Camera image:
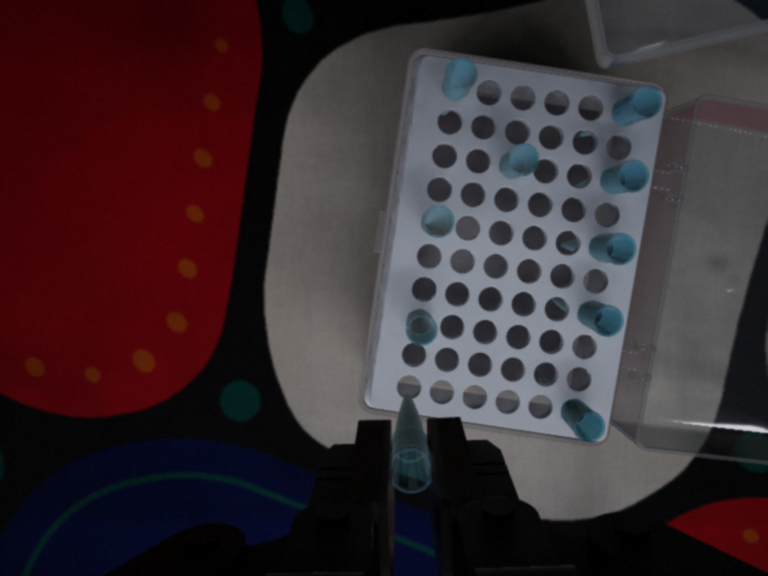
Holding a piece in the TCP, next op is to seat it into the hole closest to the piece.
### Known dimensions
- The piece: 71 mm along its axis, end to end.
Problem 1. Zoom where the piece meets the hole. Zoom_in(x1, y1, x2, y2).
zoom_in(350, 330, 450, 430)
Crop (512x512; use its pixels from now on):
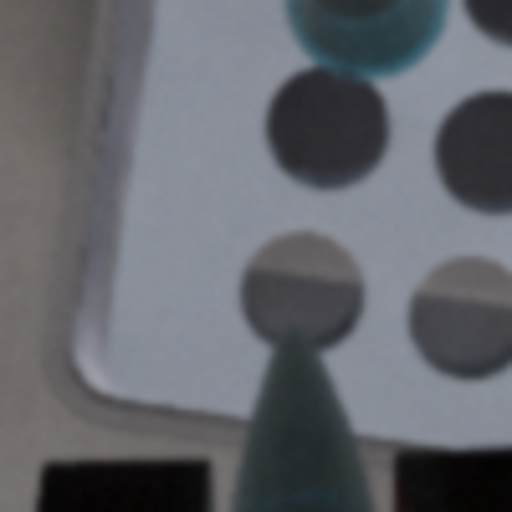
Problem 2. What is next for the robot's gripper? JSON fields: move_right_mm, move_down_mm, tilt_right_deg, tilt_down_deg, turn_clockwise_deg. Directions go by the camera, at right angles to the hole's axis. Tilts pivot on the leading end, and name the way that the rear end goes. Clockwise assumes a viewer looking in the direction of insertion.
{"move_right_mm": 1.1, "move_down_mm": 1.7, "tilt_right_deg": 1, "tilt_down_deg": 1, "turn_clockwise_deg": 0}
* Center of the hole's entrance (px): (303, 291)
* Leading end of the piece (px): (294, 338)
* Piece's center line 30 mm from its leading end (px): (300, 462)
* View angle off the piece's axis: 12°
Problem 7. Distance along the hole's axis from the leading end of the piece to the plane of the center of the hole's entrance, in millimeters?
Can't tell exactly from nearly end-on: roughly 12 to 37 mm. A look from the side would settle it.
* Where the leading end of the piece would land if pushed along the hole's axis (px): (285, 264)
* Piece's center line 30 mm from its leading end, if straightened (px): (309, 474)
